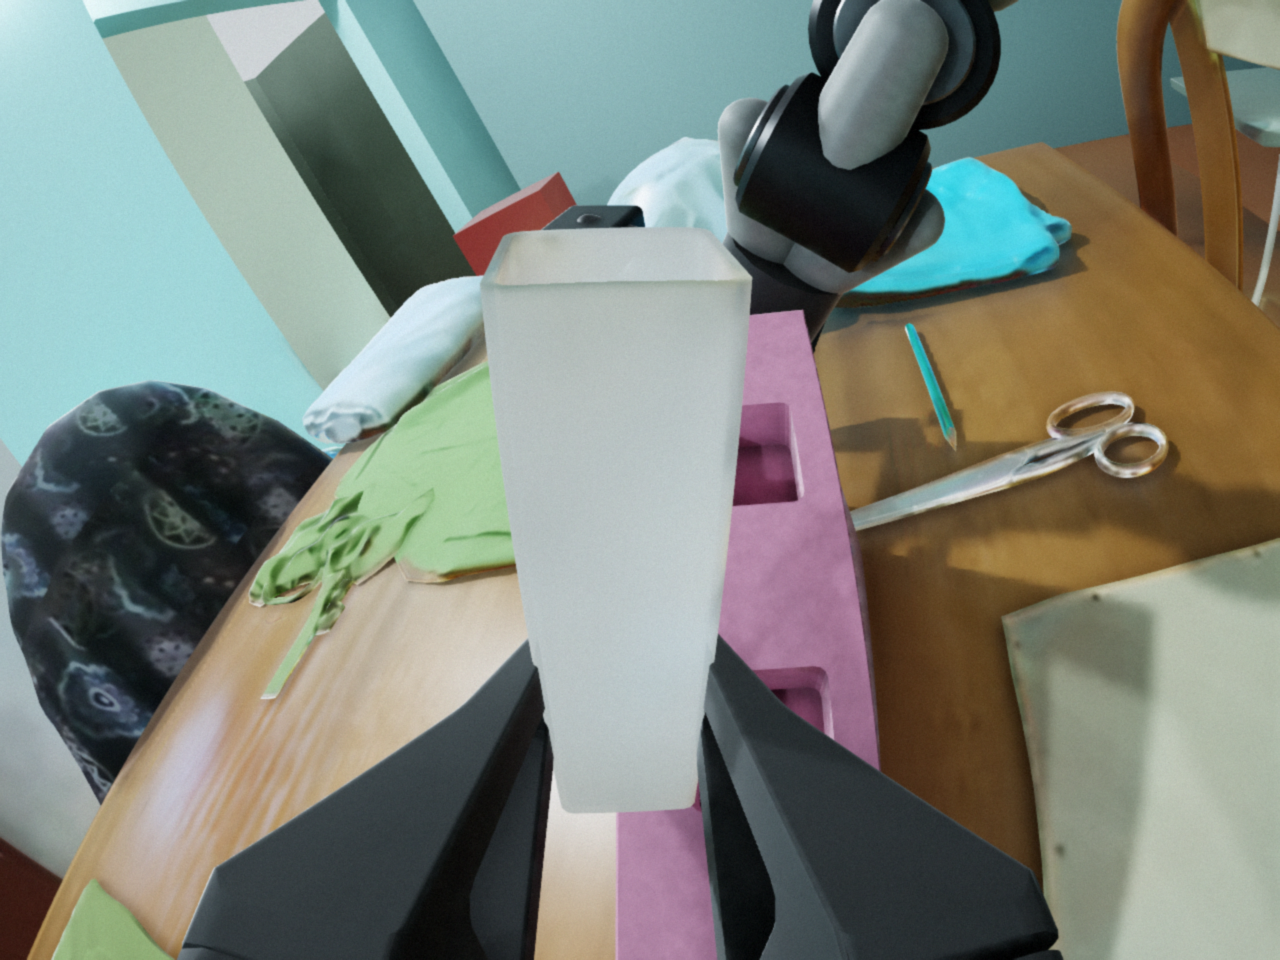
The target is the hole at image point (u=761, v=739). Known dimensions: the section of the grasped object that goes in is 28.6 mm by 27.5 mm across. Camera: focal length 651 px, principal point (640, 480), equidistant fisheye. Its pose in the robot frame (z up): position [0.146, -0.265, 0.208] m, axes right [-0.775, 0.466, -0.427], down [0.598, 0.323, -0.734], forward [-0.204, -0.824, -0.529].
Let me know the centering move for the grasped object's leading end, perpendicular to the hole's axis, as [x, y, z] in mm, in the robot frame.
[-25.8, 13.1, -6.3]
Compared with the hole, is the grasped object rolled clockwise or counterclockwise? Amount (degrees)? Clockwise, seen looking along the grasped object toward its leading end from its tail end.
7° counterclockwise
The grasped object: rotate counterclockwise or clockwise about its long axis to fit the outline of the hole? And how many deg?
7° clockwise
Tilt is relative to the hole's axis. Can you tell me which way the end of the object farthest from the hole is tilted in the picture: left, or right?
Right
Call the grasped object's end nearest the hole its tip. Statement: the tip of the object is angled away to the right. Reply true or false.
false
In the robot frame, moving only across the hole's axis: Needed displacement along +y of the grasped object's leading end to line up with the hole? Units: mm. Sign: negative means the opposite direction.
13.1
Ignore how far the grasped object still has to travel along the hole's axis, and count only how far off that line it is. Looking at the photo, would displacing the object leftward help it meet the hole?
No
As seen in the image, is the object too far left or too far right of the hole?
Too far left
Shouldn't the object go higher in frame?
Yes
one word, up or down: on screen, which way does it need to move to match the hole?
up
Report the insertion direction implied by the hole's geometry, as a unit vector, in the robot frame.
[0.00, -0.43, -0.90]
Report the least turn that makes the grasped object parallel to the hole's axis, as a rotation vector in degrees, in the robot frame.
[-13, 21, -10]
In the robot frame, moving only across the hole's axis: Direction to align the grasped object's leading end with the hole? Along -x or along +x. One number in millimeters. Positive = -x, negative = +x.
25.8
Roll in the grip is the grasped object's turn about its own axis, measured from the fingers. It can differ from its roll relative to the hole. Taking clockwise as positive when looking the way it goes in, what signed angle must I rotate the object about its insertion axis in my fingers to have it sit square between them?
4°
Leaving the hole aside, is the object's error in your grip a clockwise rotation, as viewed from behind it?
No
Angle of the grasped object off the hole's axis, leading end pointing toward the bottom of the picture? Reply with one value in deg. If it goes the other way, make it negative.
24
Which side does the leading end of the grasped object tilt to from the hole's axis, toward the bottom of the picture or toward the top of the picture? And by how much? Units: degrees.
24° down
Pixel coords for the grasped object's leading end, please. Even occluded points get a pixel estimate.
(624, 757)
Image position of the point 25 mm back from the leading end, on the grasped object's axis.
(621, 687)
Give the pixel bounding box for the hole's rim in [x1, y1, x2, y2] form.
[687, 662, 839, 816]
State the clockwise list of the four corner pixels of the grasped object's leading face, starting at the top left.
(559, 708), (679, 701), (696, 808), (560, 818)
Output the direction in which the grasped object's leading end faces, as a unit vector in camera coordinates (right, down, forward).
[0.00, 0.83, 0.56]
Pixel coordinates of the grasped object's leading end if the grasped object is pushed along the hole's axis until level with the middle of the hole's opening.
(634, 763)
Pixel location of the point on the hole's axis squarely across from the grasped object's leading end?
(760, 730)
